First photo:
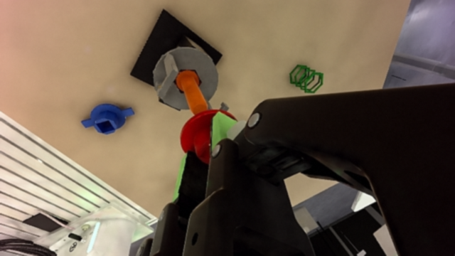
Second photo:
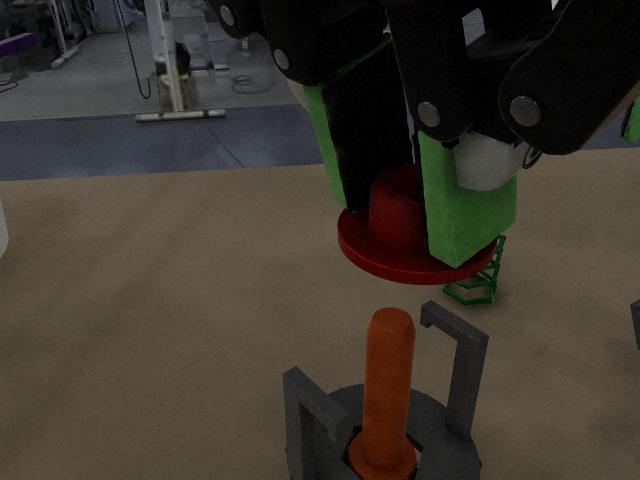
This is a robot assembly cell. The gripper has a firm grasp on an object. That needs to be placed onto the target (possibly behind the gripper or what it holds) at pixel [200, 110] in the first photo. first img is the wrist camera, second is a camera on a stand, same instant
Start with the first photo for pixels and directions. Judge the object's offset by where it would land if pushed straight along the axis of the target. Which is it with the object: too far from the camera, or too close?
Too far from the camera, 4.6 mm.
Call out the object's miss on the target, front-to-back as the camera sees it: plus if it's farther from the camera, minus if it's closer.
+4.6 mm
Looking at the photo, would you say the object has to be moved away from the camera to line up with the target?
No
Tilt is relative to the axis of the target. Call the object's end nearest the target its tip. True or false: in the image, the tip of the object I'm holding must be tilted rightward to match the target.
False
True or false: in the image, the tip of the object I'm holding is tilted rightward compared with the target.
True
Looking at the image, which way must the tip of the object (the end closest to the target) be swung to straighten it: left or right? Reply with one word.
left
